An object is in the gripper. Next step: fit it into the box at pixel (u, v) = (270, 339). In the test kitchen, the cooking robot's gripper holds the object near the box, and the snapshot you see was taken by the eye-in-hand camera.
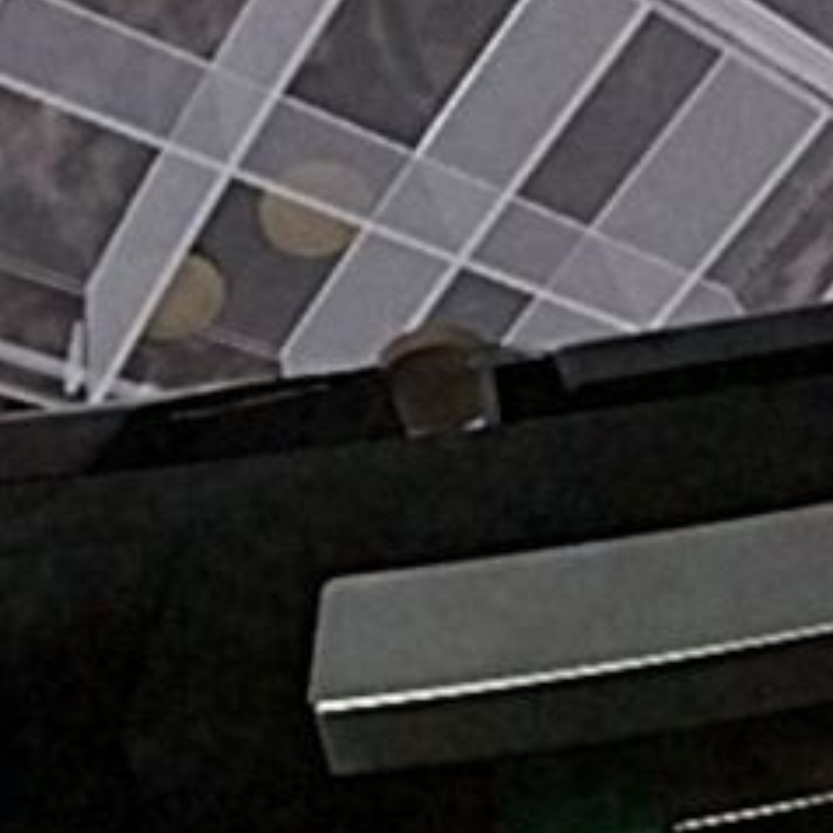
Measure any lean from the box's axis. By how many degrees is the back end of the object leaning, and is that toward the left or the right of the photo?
10°, toward the left.
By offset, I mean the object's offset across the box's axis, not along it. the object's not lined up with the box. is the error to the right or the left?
to the right
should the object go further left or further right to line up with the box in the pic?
further left
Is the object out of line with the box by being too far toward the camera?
No
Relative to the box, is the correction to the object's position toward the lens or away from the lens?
Toward the lens
